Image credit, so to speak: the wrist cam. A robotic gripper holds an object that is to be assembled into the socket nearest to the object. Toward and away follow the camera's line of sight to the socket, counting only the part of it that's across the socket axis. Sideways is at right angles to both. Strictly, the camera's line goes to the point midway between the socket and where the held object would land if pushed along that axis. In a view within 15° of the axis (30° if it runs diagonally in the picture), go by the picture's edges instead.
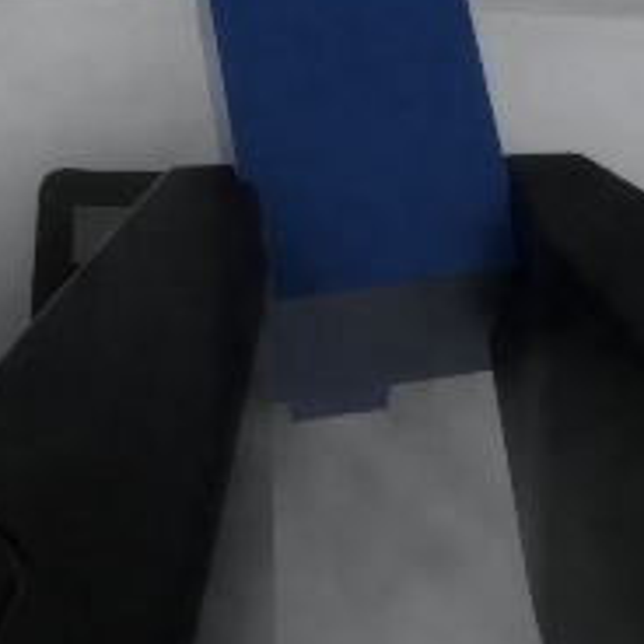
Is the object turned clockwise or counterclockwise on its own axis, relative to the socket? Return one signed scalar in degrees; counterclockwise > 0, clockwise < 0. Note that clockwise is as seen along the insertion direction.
8
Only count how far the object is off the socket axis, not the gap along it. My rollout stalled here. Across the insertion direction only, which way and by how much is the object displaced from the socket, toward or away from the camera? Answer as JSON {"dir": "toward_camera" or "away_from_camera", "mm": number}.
{"dir": "away_from_camera", "mm": 5.2}
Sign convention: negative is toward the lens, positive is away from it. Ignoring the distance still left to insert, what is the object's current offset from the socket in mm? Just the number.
5.2
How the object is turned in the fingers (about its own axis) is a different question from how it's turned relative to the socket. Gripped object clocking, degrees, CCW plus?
+6°
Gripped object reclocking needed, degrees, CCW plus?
-6°
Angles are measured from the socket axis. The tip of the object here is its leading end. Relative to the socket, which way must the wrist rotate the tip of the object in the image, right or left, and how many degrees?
Left, 7 degrees
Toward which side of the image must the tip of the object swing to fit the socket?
Left
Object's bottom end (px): (333, 256)
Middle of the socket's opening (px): (148, 351)
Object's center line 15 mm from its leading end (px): (343, 160)
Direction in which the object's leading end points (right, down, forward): [0.04, 0.47, 0.88]
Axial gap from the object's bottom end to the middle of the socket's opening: 13.3 mm
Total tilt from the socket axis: 7 deg
